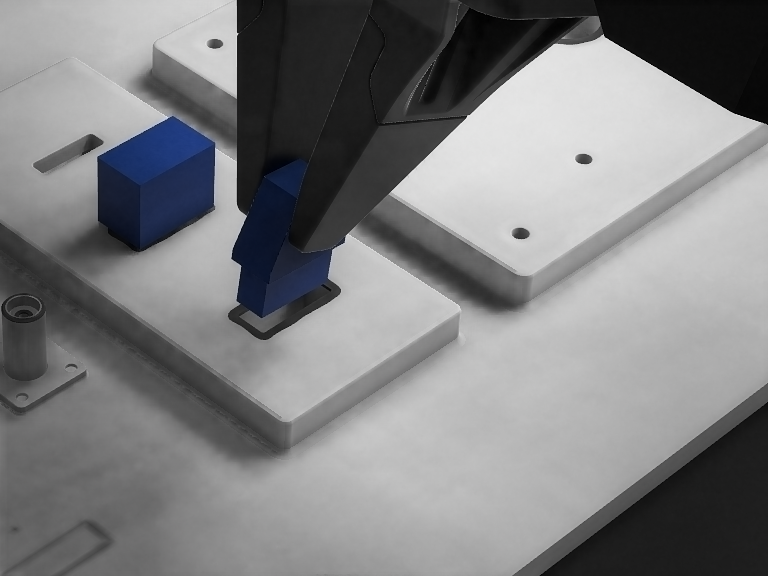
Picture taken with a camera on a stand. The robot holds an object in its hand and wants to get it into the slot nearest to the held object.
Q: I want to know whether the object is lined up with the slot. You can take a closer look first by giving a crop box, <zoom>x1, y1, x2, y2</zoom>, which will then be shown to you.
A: <zoom>140, 130, 540, 530</zoom>
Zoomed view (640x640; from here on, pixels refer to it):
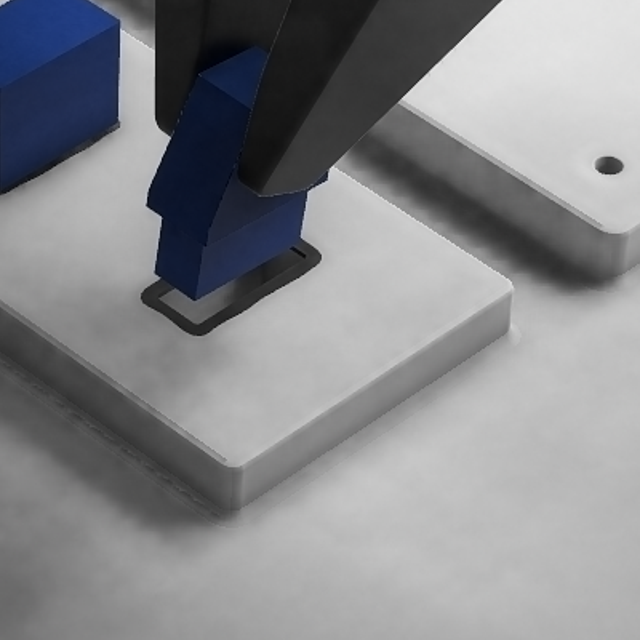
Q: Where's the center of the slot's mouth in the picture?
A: x=232, y=276
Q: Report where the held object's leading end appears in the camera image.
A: x=227, y=257
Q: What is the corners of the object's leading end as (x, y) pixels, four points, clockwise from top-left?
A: x=153, y=273, x=259, y=214, x=299, y=242, x=194, y=301
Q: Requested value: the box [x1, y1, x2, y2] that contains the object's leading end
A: [153, 214, 299, 301]
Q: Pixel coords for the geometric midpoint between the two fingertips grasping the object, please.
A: x=241, y=165
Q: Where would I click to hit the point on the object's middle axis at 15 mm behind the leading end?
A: x=243, y=157
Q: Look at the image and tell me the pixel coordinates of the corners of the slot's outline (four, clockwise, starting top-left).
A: x=154, y=296, x=266, y=227, x=309, y=256, x=197, y=325
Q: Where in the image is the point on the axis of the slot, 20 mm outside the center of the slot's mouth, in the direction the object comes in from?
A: x=238, y=148
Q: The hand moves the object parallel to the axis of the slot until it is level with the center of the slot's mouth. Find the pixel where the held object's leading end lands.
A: x=224, y=327
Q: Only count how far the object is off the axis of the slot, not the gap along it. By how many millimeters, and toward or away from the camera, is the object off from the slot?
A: 9.7 mm toward the camera.
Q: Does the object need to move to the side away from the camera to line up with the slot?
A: Yes
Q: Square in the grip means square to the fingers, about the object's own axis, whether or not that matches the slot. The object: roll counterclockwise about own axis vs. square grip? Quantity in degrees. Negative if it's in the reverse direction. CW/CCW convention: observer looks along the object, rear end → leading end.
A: 1.1
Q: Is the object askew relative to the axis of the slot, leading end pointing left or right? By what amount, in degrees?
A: Left, 4.8 deg
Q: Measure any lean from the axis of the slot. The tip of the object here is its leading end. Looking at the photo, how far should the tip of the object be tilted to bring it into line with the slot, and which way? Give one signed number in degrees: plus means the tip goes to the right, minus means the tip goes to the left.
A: 4.8°
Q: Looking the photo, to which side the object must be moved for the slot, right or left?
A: Right
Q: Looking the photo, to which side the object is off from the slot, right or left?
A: Left
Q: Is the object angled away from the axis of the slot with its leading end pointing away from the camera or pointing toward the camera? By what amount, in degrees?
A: Toward, 2.1 deg
